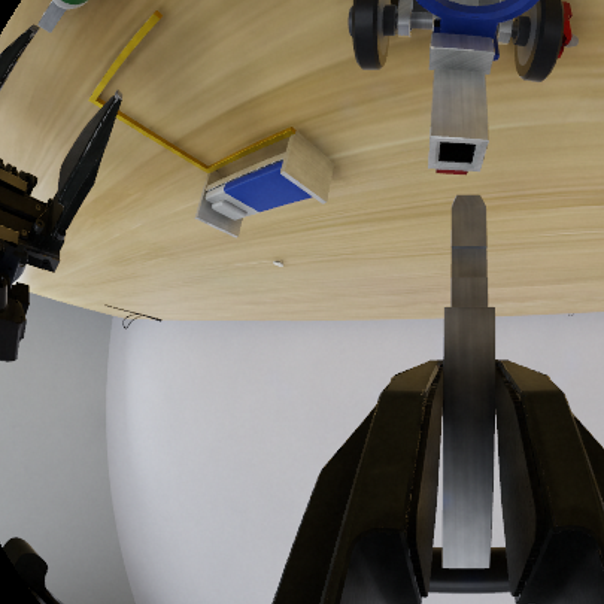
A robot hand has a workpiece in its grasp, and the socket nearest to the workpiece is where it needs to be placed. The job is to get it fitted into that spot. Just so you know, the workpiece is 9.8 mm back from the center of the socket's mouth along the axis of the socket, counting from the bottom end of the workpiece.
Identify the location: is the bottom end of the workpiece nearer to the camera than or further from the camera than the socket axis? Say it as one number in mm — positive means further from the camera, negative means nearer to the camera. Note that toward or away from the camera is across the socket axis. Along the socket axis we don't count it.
6.8

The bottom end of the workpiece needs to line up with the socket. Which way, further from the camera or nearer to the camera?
nearer

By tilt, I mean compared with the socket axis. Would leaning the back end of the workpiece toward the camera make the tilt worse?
No

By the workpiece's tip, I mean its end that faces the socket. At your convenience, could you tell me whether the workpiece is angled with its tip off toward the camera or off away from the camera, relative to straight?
Toward

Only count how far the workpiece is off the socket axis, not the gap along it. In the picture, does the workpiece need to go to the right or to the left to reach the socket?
It needs to go to the left.

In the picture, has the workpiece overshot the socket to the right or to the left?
It has overshot to the right.

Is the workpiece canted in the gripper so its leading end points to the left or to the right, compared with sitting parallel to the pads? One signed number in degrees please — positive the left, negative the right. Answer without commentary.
0

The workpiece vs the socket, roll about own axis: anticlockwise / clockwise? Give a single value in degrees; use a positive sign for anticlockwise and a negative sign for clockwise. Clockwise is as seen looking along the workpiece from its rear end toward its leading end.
7
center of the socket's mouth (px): (456, 155)
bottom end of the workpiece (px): (468, 199)
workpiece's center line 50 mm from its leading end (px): (468, 389)
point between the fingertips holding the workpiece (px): (468, 367)
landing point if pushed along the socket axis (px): (468, 169)
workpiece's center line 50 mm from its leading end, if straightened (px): (467, 390)
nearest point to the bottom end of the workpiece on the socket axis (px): (456, 186)
